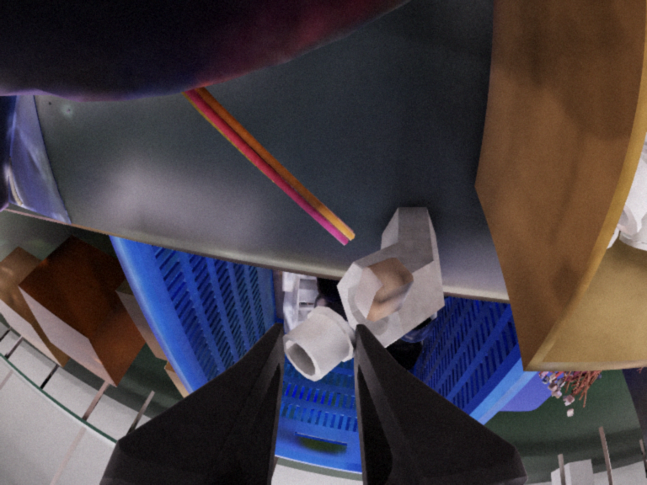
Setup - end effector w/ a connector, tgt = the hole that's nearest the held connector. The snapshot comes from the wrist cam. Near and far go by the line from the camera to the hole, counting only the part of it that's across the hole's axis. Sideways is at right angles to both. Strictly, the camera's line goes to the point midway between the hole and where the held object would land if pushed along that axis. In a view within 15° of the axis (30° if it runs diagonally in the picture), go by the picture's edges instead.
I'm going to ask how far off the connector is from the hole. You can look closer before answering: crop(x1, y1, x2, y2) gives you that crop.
crop(240, 220, 410, 390)
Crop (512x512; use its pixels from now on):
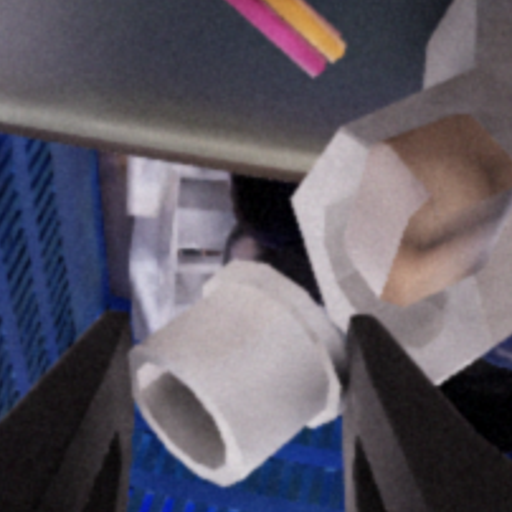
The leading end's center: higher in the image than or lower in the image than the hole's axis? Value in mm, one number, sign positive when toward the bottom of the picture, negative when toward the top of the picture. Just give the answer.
2
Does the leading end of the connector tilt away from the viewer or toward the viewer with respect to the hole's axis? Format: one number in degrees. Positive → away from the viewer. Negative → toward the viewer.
4
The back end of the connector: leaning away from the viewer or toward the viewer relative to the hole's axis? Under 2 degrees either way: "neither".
Toward
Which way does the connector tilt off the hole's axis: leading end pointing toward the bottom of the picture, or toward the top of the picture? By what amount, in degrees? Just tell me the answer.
Up, 9 degrees
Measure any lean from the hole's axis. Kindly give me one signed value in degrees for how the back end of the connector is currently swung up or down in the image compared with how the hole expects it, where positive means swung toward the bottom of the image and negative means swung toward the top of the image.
+9°
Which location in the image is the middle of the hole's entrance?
(381, 267)
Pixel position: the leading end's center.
(281, 340)
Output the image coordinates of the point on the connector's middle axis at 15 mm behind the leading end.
(194, 407)
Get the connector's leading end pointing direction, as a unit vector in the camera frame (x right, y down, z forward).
[0.70, -0.38, 0.61]
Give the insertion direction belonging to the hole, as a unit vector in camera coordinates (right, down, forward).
[0.80, -0.29, 0.52]
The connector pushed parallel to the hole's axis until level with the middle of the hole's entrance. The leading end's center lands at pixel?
(387, 281)
